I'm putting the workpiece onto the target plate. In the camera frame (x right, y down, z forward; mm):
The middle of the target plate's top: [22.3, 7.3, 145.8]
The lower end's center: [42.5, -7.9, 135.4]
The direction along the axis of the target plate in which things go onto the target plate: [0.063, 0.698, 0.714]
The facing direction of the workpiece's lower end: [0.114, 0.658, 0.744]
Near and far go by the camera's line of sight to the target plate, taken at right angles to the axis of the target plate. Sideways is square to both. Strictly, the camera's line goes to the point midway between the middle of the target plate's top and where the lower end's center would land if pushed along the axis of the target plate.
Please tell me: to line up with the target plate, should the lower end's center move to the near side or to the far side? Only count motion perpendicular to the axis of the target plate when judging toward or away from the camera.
near side

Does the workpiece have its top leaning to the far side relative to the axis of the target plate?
no

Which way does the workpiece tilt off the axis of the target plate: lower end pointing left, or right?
right

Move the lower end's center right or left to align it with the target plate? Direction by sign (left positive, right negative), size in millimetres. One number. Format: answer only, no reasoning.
19.6
